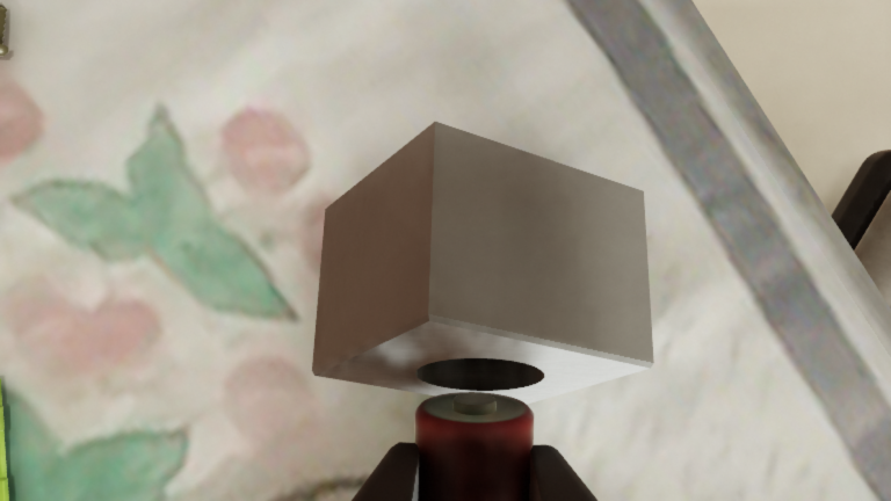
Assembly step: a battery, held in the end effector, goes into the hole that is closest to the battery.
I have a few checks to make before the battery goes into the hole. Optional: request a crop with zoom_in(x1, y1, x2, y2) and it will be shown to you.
zoom_in(360, 221, 640, 501)
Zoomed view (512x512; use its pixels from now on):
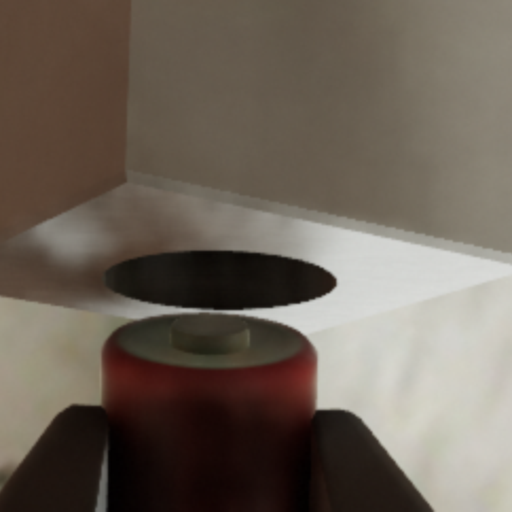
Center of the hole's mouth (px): (219, 282)
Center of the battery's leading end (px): (209, 321)
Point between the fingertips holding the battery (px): (206, 480)
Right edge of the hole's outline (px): (337, 284)
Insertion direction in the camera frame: [0.03, -0.93, 0.38]
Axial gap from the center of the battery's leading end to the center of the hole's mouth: 3.0 mm
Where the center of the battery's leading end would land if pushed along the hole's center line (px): (210, 276)
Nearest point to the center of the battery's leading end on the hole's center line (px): (218, 327)

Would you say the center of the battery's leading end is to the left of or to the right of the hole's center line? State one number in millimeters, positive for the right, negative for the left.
-0.6

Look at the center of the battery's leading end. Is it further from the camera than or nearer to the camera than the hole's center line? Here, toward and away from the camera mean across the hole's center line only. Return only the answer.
Nearer

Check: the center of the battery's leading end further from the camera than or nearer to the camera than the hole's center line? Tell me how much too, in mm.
1.5 mm nearer

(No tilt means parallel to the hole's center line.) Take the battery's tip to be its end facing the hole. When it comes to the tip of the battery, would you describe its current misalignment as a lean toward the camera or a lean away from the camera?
Toward

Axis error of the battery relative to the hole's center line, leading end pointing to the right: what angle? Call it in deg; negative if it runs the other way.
0
